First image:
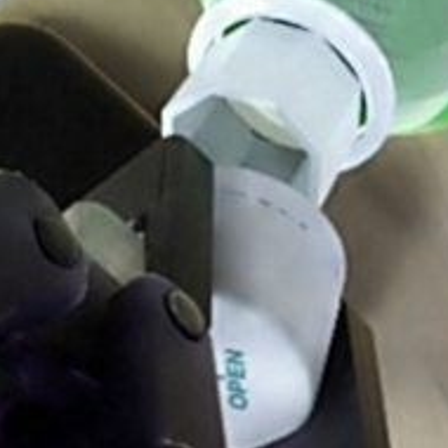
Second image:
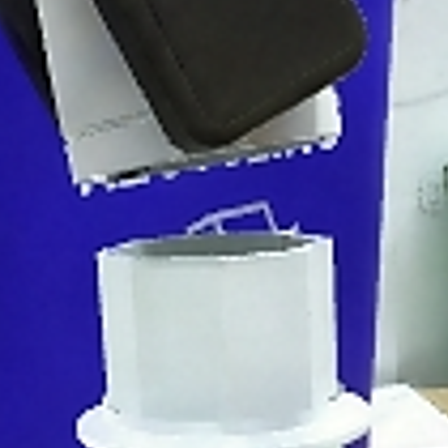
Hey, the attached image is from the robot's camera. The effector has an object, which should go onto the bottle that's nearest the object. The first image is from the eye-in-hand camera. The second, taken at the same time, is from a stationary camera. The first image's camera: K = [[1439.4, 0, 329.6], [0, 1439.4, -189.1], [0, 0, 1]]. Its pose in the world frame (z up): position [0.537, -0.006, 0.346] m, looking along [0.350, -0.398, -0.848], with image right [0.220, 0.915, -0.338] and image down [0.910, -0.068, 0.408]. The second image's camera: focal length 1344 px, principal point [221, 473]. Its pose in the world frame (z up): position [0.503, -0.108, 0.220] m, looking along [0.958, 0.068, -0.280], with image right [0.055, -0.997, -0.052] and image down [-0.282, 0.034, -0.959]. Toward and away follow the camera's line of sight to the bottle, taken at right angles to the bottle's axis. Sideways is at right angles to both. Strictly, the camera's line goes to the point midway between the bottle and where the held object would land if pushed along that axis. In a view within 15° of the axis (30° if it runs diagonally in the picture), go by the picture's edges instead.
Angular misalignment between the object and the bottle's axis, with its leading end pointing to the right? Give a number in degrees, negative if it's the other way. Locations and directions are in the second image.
8

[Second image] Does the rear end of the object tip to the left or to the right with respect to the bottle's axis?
left

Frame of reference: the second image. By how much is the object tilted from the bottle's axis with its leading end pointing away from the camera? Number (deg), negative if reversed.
-5

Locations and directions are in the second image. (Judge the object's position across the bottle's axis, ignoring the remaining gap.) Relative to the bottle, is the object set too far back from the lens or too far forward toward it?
Too far back from the lens, 8.2 mm.
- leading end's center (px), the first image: [236, 249]
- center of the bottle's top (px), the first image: [239, 161]
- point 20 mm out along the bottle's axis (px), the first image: [176, 259]
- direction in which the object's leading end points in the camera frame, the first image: [0.19, -0.47, 0.86]
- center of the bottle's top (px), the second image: [215, 245]
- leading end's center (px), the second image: [207, 161]
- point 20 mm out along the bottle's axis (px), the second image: [205, 47]
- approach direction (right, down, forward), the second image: [0.05, 0.96, 0.28]
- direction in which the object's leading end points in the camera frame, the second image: [0.18, 0.97, 0.19]
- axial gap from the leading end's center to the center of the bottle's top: 8.2 mm
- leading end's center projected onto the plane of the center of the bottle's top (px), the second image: [211, 237]
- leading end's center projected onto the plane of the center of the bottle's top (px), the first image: [259, 210]

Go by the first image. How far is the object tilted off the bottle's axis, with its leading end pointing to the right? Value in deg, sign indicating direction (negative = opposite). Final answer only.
-9

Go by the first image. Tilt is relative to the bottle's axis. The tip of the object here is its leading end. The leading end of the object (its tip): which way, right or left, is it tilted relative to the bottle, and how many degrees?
Left, 9°

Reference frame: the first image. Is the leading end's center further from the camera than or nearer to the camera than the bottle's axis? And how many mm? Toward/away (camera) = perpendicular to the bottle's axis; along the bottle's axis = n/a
further, 5.7 mm

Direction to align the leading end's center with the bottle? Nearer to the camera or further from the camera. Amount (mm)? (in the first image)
nearer, 5.7 mm
